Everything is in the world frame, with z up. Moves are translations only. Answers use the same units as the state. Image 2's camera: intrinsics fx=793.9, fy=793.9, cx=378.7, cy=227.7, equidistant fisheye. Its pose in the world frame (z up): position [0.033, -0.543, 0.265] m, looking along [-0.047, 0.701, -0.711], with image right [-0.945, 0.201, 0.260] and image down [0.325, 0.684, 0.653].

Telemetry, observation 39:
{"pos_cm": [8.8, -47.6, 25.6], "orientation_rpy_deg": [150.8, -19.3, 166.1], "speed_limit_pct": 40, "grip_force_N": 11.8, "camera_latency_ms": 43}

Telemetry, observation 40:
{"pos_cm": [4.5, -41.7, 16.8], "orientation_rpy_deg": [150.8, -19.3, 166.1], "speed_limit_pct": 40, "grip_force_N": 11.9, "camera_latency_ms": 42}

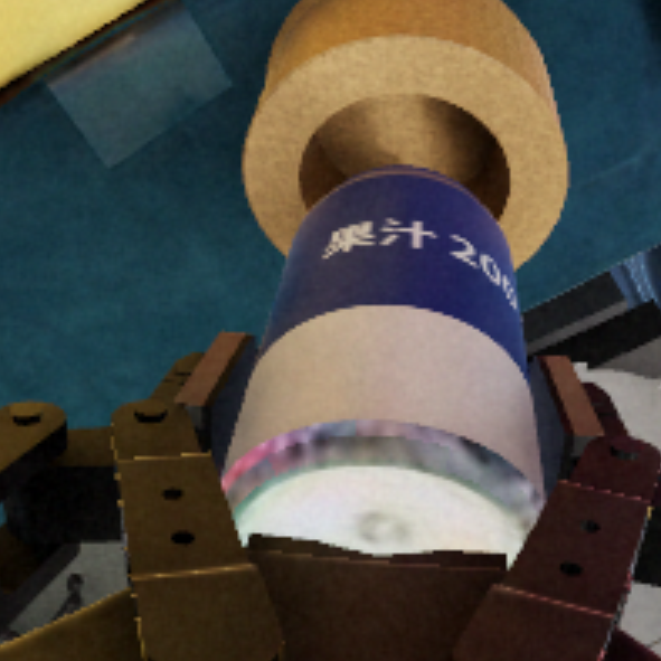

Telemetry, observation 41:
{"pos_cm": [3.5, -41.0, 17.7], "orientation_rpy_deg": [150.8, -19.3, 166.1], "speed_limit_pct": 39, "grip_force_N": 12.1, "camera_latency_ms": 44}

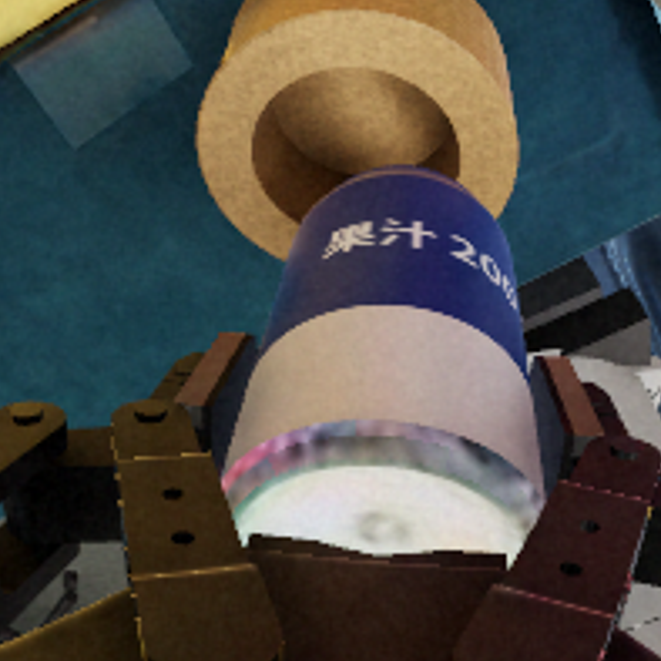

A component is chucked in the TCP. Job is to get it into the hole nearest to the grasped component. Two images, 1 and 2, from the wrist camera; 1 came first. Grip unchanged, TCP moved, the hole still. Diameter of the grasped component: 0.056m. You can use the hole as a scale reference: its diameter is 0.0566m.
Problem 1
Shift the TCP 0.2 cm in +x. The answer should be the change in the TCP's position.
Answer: [0.2, 0.0, 0.0]
